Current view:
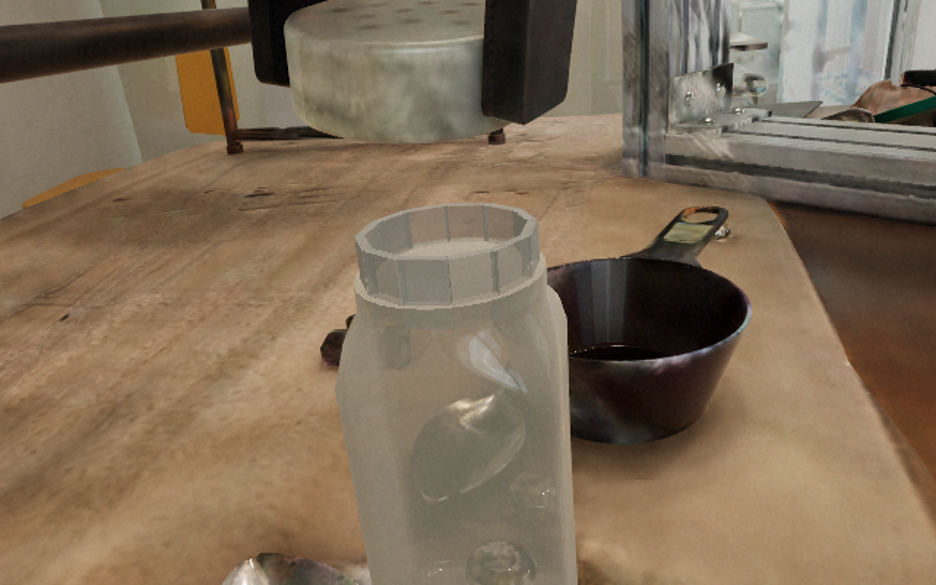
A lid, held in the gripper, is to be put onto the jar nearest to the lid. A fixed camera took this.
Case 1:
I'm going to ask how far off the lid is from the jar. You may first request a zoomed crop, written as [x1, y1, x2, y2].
[160, 10, 600, 450]
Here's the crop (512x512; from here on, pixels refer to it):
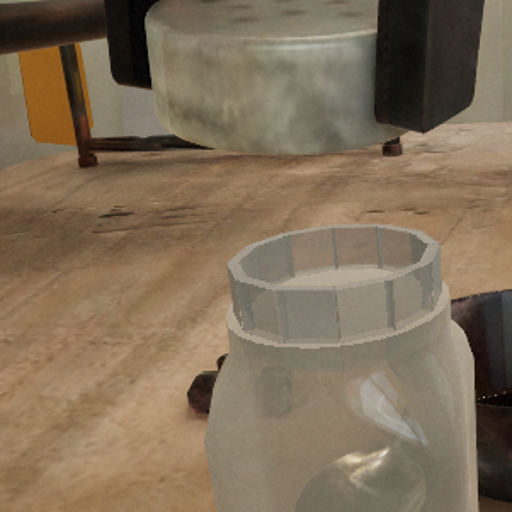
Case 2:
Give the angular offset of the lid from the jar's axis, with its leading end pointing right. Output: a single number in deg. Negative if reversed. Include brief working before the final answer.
Leading end at [293, 111]
10 mm back along its center line: [290, 44]
If it were straight, that would be at [285, 42]
The difference has a component of 5.4 px right
At about 6.79 px/mm, that's 5.4 / 6.79 = 0.8 mm
Its upper end leans asin(0.8 / 10) = 5° that way, so its leading end points left
Final answer: -5
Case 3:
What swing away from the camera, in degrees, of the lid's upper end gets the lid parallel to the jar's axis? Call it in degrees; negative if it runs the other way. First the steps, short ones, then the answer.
If it were straight, the lid would be seen about 82° from end-on
It's seen about 72° from end-on
Its upper end leans 82 - 72 = 10° towards the camera, so its leading end points away from the camera
Final answer: 10
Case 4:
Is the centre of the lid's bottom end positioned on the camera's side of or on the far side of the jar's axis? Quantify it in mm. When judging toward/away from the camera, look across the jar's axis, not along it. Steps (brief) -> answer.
Leading end at [293, 111], jar at [333, 253]
Gap along the axis ≈ 24.0 mm
Pushed straight on, it lands at [309, 260]
Its miss has a component of 4.5 px towards the camera
Scale that way ≈ 1.85 px/mm
Offset = 4.5 / 1.85 = 2.4 mm
Final answer: 2.4 mm to the camera's side
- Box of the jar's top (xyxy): [228, 223, 439, 290]
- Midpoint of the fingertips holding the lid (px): [291, 103]
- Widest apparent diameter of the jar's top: 212 px
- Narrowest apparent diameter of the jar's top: 65 px
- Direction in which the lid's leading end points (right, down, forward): [-0.01, 0.85, 0.53]
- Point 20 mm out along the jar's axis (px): [320, 132]
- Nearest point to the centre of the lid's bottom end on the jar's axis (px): [318, 106]
